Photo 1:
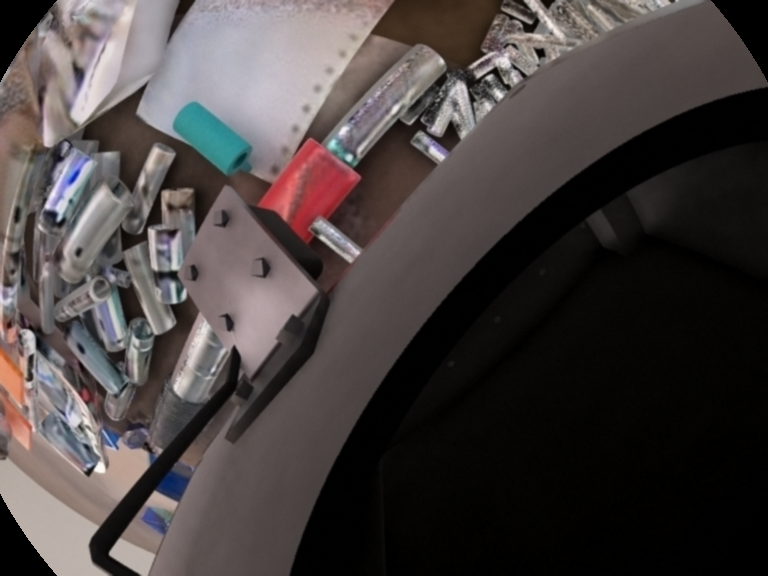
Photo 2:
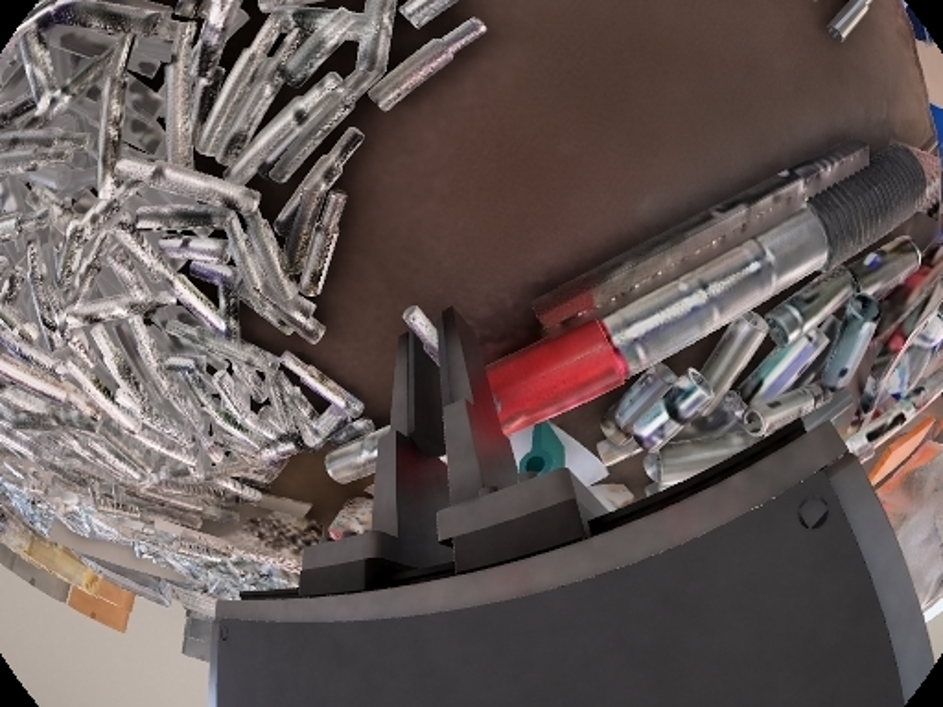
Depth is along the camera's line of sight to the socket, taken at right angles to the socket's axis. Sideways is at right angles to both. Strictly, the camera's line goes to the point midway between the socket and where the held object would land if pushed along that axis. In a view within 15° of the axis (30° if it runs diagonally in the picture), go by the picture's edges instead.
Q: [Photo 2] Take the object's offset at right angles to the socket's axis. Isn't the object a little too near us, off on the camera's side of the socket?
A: No

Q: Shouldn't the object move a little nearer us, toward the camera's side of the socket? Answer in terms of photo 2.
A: Yes

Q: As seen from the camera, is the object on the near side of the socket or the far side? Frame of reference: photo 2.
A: far
